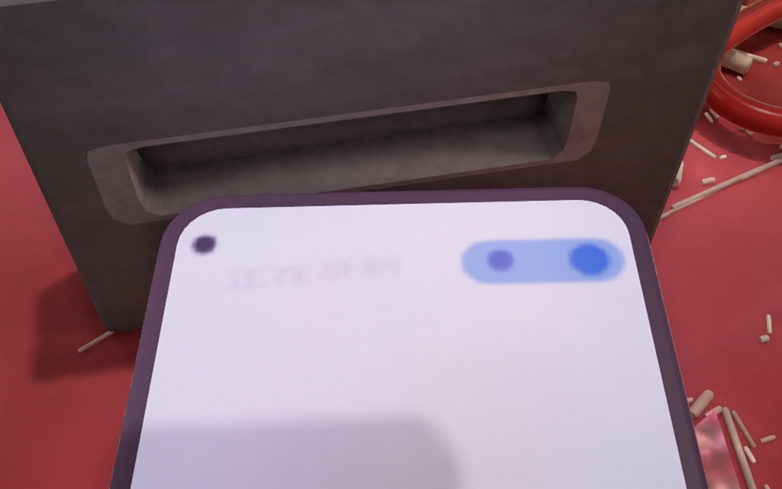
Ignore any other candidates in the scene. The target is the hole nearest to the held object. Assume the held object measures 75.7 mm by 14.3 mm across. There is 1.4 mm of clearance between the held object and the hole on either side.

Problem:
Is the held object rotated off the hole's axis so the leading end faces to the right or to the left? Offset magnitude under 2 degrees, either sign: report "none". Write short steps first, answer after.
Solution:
Leading end at (402,214)
30 mm back along its center line: (404,372)
If it were straight, that would be at (444,367)
The difference has a component of 39.8 px to the left
At about 6.89 px/mm, that's 39.8 / 6.89 = 5.8 mm
Its tail end leans asin(5.8 / 30) = 11° that way, so its leading end points to the right
=> Right
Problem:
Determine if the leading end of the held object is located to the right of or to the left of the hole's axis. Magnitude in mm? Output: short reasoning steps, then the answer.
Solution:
Leading end at (402,214), hole at (359,153)
Gap along the axis ≈ 15.1 mm
Pushed straight in, it lands at (384,150)
Its miss has a component of 24.7 px to the right
Scale that way ≈ 5.64 px/mm
Offset = 24.7 / 5.64 = 4.4 mm
=> Right, 4.4 mm
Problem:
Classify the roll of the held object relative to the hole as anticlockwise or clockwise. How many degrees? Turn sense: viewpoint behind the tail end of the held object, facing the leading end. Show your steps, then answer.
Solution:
Across its leading end, its midline runs from (205,218) to (600,209)
Matched to the hole, that would run from (203,213) to (599,214)
So it's rolled about 2° anticlockwise
=> Anticlockwise, 2 degrees
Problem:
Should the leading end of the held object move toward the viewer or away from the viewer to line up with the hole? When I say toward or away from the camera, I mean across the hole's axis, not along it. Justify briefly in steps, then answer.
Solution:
Leading end at (402,214), hole at (359,153)
Gap along the axis ≈ 15.1 mm
Pushed straight in, it lands at (384,150)
Its miss has a component of 3.4 px away from the viewer
Scale that way ≈ 3.96 px/mm
Offset = 3.4 / 3.96 = 0.9 mm
=> Toward
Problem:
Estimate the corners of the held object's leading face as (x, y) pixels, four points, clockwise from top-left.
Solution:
(197,192), (607,182), (594,234), (213,243)
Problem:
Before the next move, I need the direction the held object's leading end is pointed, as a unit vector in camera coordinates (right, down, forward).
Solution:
[0.00, -0.79, 0.62]
